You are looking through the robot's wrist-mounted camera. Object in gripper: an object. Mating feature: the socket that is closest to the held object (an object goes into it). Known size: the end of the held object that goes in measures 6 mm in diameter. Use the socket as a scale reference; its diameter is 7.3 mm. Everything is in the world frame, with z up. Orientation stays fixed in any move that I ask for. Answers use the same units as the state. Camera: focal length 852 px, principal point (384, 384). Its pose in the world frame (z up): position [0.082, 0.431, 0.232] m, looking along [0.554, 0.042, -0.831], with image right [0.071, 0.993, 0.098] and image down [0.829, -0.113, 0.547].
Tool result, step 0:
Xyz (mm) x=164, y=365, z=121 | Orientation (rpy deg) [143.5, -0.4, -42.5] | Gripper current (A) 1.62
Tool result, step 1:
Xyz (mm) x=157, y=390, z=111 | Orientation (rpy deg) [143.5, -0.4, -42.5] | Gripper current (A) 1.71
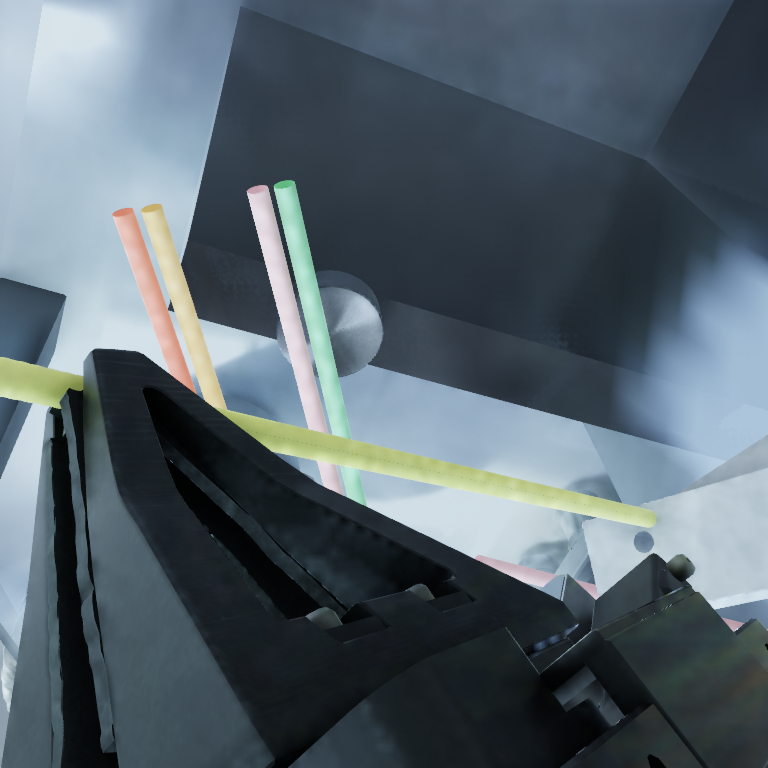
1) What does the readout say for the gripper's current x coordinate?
157 mm
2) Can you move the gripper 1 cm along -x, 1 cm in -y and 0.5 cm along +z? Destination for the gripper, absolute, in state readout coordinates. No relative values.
x=147, y=380, z=116
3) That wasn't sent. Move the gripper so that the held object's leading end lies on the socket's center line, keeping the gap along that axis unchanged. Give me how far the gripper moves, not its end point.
x=7, y=-4, z=3
